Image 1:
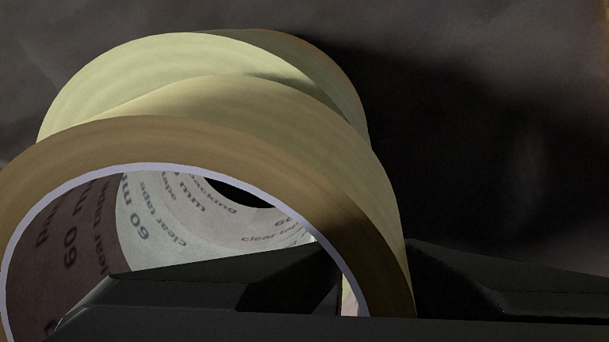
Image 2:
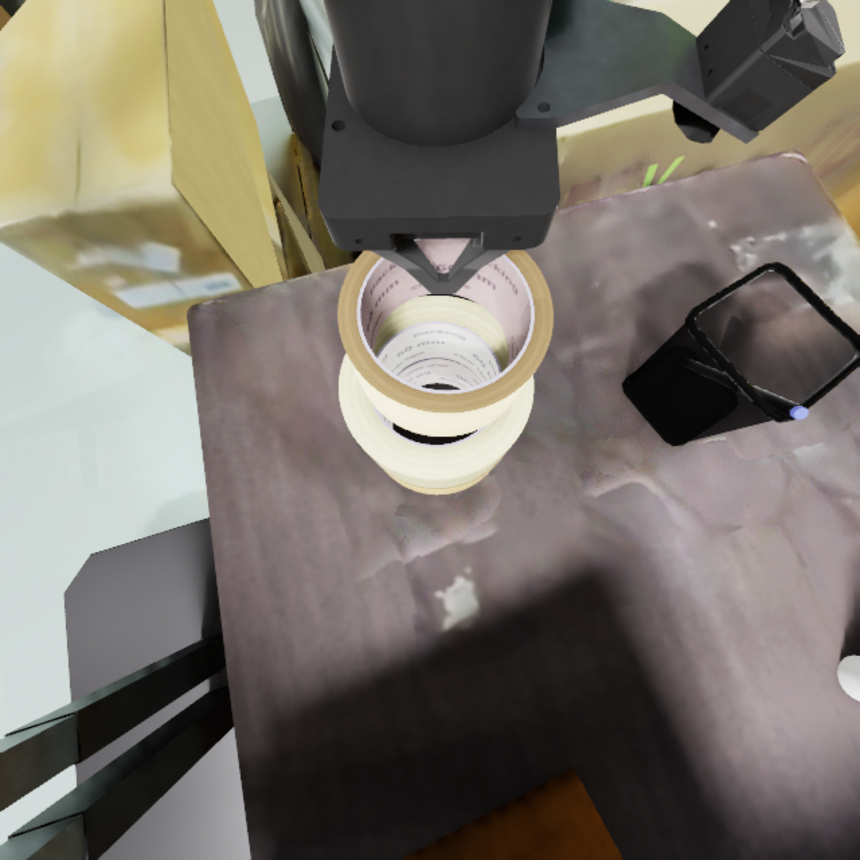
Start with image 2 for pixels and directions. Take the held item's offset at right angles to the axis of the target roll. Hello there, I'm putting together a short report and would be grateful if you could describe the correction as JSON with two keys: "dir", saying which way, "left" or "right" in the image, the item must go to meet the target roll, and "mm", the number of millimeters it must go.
{"dir": "left", "mm": 4}

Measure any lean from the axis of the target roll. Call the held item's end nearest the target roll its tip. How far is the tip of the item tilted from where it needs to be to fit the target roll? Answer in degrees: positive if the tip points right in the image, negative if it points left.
-2°

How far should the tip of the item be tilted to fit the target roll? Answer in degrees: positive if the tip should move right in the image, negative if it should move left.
+2°

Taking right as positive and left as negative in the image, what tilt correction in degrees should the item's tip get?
2°

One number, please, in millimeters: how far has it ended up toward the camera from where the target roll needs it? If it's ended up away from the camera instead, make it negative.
-14 mm

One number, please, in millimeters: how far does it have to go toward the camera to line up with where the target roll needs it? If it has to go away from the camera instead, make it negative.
+14 mm

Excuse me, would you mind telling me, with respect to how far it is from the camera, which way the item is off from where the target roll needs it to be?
Too far from the camera
